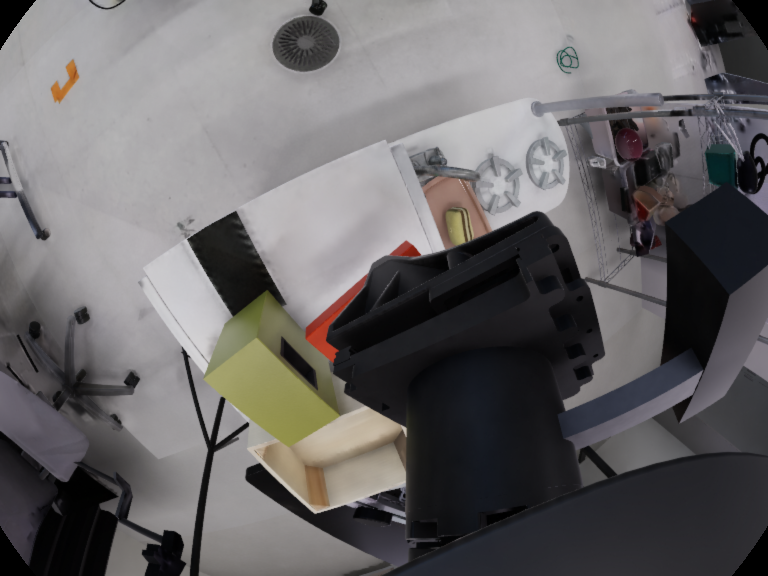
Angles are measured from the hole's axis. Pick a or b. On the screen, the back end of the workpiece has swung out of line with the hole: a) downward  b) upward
b
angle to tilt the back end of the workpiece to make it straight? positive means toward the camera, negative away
-5°
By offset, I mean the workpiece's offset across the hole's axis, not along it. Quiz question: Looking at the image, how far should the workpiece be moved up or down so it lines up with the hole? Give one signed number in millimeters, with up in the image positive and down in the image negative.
-2 mm
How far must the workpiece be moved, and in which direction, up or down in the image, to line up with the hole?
2 mm down
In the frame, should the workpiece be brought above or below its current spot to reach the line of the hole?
Below
